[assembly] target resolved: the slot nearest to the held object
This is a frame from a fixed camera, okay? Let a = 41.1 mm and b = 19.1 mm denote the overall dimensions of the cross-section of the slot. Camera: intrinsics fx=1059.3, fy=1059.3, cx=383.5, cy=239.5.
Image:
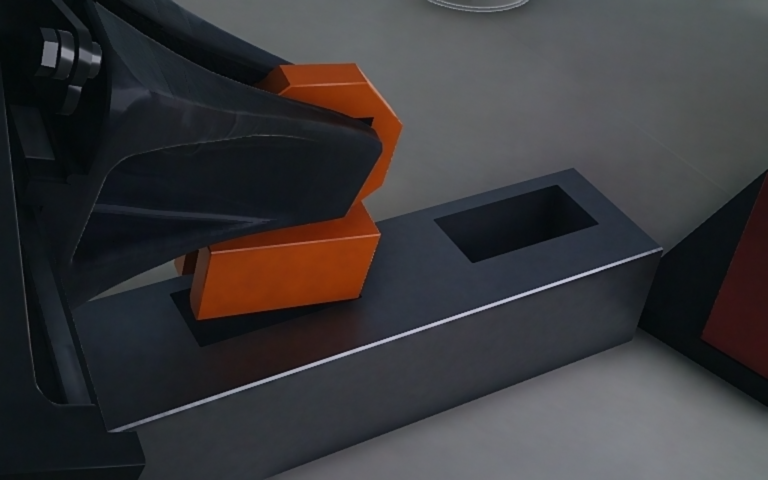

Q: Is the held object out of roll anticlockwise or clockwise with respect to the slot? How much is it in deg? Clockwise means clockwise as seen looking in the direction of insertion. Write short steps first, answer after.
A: Across its leading end, its midline runs from [184, 291] to [344, 271]
Matched to the slot, that would run from [186, 297] to [341, 266]
So it's rolled about 5° clockwise
Final answer: clockwise, 5°

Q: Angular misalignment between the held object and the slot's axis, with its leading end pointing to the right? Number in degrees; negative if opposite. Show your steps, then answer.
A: Leading end at [267, 281]
50 mm back along its center line: [313, 110]
If it were straight, that would be at [274, 98]
The difference has a component of 39.5 px to the right
At about 4.95 px/mm, that's 39.5 / 4.95 = 8.0 mm
Its upper end leans asin(8.0 / 50) = 9° that way, so its leading end points to the left
Final answer: -9

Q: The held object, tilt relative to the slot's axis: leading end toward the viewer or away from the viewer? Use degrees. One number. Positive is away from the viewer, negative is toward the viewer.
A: 3

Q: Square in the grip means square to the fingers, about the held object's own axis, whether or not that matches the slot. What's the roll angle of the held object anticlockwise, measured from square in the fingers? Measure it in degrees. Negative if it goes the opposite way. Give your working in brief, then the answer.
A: Across its leading end, its midline runs from [184, 291] to [344, 271]
Square in the fingers, that would run from [184, 292] to [344, 271]
So it's rolled about 0°
Final answer: 0

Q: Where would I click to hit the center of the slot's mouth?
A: [267, 295]

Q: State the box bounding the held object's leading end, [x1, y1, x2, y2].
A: [173, 245, 358, 321]

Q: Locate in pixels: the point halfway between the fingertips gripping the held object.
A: [344, 153]

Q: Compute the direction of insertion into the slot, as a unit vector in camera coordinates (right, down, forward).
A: [-0.10, 0.77, 0.63]

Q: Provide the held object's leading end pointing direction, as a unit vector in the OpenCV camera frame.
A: [-0.26, 0.72, 0.65]

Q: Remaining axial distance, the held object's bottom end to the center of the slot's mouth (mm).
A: 4.6 mm

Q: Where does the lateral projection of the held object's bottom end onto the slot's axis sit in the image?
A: [267, 281]

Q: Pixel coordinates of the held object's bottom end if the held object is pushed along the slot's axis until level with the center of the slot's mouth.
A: [266, 295]

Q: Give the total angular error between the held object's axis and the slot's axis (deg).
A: 10°
